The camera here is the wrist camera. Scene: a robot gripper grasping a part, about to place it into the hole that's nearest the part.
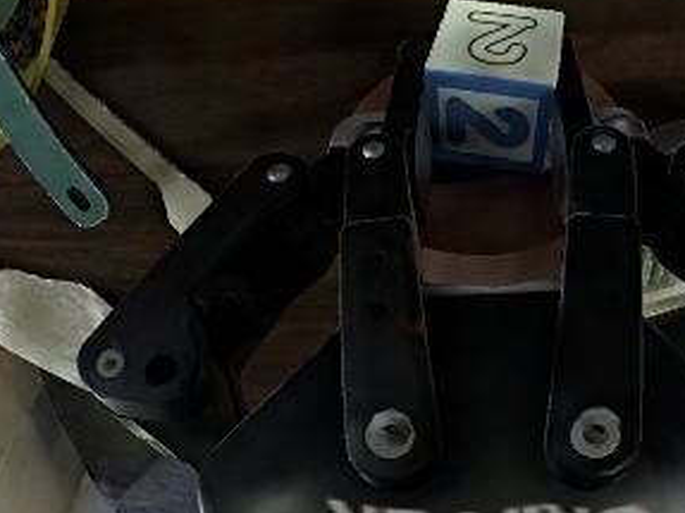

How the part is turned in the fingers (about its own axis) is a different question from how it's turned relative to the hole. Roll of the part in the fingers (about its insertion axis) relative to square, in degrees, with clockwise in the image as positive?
10°

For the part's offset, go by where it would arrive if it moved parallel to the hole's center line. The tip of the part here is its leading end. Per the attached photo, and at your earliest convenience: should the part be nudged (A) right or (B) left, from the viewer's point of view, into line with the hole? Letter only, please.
B

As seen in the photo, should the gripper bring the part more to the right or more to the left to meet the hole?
It should bring it more to the left.

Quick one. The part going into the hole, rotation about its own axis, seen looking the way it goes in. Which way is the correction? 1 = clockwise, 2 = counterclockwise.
2

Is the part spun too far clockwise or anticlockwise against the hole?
clockwise

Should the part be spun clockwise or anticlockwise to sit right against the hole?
anticlockwise

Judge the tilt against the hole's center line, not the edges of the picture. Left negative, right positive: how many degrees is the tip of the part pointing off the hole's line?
-4°
